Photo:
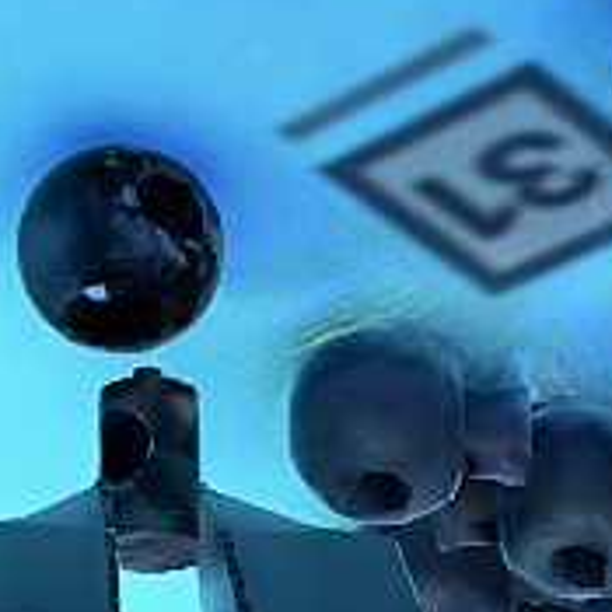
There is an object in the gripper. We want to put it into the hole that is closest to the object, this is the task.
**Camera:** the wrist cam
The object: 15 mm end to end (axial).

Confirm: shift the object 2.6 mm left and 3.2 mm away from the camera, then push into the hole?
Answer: No. Swing the object's rear end 9° toward the camera, pivoting on its leading end. Then make that move, and push it straight in.
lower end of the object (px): (147, 371)
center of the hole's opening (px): (117, 315)
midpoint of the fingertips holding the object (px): (148, 504)
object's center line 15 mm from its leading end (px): (150, 548)
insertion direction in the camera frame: [0.07, -0.71, 0.70]
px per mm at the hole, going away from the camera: 6.7
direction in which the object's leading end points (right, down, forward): [0.03, -0.81, 0.58]
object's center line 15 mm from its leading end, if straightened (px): (144, 534)
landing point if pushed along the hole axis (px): (149, 295)
